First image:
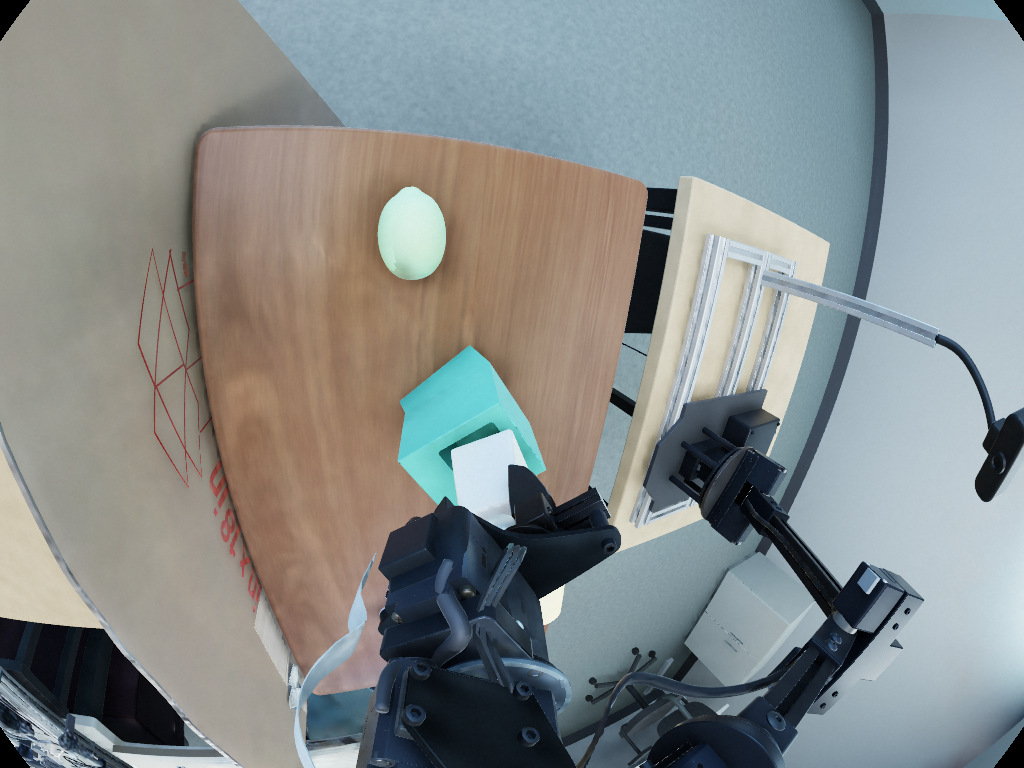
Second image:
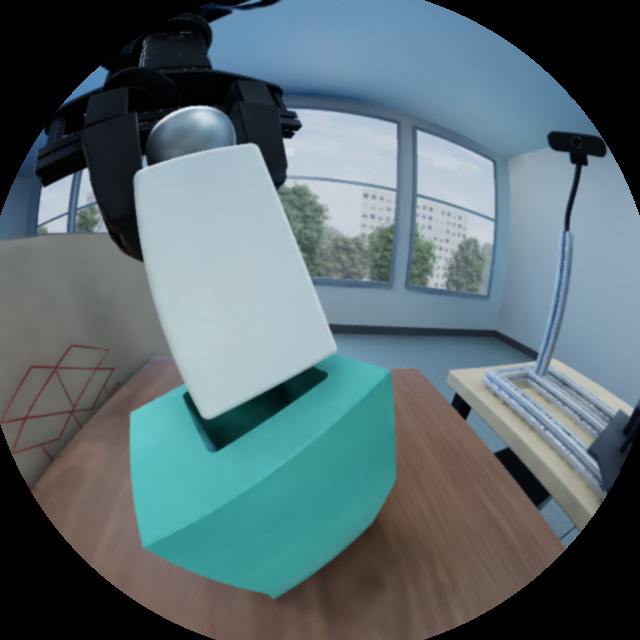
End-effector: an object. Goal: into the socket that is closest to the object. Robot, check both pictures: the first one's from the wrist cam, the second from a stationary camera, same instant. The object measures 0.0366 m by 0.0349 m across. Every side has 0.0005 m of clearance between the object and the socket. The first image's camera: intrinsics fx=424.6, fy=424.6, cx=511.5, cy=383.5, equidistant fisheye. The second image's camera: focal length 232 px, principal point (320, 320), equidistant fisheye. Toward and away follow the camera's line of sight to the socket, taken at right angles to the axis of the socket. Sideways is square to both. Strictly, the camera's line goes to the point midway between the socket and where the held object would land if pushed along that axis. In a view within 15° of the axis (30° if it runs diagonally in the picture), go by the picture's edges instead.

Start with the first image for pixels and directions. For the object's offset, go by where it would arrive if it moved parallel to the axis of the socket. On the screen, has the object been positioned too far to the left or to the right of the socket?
It has been positioned too far to the right.
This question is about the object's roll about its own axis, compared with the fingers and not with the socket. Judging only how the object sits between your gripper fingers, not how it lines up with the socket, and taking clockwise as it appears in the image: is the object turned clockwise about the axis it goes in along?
Yes
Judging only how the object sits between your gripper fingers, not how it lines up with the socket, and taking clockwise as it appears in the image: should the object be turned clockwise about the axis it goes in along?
No
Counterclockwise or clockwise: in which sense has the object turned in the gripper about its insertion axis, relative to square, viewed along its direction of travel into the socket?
Clockwise
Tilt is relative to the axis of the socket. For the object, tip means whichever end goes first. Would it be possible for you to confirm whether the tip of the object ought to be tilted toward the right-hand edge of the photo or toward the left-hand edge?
It ought to be tilted toward the left-hand edge.
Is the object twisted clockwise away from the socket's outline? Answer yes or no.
Yes
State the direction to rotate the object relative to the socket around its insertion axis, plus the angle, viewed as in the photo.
counterclockwise, 10.4°
